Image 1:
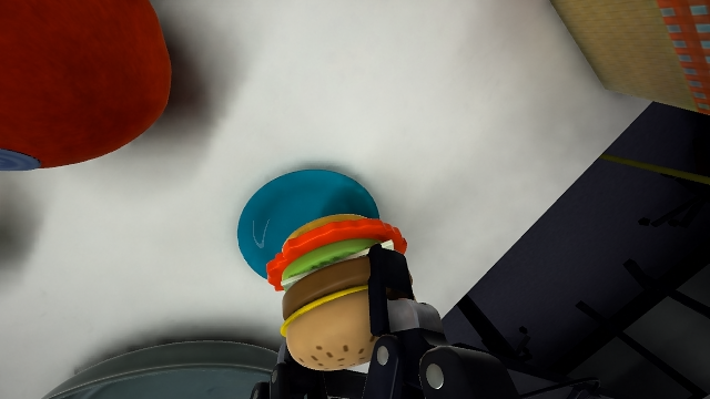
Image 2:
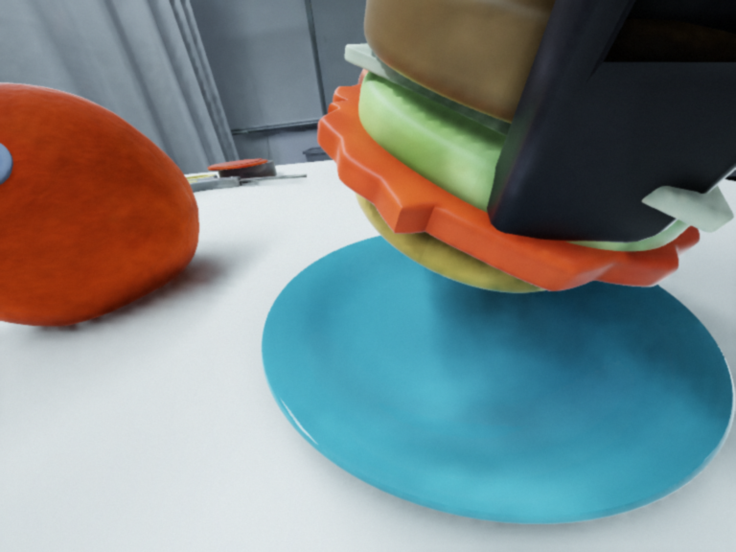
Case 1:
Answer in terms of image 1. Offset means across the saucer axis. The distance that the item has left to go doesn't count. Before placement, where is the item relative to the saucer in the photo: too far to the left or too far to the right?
It's too far to the right.
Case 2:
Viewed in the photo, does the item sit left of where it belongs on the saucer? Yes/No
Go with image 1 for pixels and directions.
No
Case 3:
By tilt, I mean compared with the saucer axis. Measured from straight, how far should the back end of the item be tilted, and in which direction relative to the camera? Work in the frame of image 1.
24.3°, toward the camera
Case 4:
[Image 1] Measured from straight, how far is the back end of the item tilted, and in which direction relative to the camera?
24.3°, away from the camera
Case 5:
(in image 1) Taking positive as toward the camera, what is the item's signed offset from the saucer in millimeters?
+5 mm
